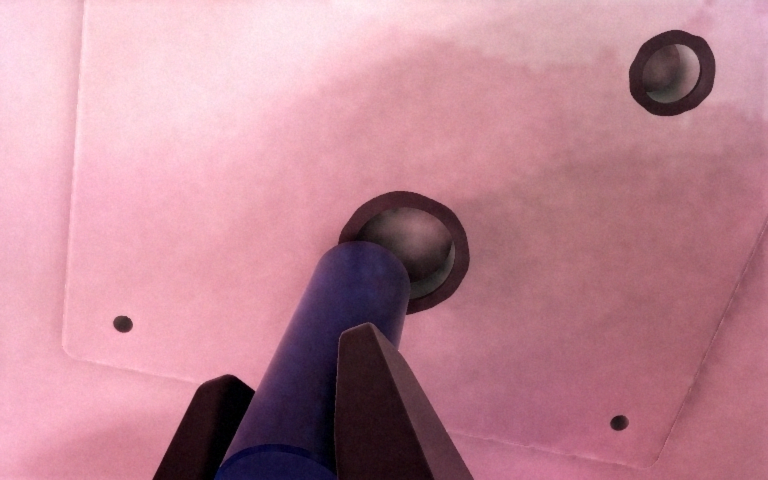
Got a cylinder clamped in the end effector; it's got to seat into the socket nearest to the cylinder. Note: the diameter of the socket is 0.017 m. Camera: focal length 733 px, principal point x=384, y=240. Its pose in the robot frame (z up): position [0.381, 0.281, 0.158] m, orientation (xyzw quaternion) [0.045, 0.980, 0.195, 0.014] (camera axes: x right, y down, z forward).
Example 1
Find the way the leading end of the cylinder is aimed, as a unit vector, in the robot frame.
[-0.13, -0.02, -0.99]
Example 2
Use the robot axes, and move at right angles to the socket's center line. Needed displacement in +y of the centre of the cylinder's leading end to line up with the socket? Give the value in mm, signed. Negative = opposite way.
-3.0
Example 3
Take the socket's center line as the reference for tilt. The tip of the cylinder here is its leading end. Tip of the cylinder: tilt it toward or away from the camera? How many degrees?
Away, 2°
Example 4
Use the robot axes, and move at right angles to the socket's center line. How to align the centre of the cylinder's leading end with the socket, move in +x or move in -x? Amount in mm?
7.1 mm -x
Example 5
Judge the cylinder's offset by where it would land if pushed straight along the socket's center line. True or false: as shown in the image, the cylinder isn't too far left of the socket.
False
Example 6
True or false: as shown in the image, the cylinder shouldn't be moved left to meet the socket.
True
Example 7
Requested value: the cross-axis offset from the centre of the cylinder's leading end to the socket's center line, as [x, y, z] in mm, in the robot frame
[-7.1, -3.0, 0.0]
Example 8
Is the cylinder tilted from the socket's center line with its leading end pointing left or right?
right
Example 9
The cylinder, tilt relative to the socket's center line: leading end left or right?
right
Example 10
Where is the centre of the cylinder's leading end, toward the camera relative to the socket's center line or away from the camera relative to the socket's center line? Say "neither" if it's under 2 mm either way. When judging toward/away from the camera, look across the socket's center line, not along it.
away
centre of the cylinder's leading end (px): x=362, y=284
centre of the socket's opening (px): x=403, y=256
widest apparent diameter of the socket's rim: 104 px
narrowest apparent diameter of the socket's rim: 94 px
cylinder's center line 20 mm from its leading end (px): x=338, y=350
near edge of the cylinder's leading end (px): x=362, y=239
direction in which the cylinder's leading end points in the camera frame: [0.14, -0.41, 0.90]
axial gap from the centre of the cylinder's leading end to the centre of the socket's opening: 3.1 mm
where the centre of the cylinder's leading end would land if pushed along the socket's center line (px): x=362, y=276
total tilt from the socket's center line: 8°
